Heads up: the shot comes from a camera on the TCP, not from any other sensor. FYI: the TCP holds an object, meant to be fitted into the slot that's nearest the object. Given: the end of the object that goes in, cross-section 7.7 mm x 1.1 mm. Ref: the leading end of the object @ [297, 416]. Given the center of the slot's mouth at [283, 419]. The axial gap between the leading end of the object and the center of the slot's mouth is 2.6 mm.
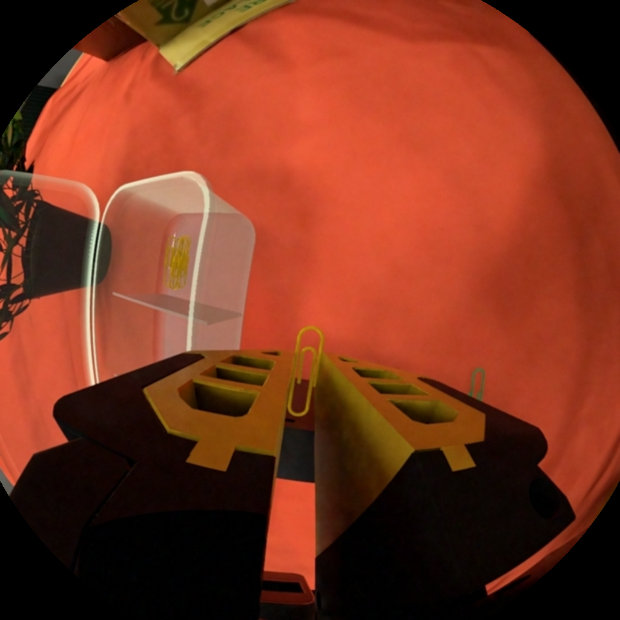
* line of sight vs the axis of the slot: 56.8°
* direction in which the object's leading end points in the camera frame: [-0.14, 0.98, 0.14]
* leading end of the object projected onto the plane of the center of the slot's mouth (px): [296, 421]
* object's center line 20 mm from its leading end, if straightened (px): [305, 367]
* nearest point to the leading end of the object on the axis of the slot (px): [284, 413]
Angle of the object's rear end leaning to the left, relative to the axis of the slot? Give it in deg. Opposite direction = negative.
1.3
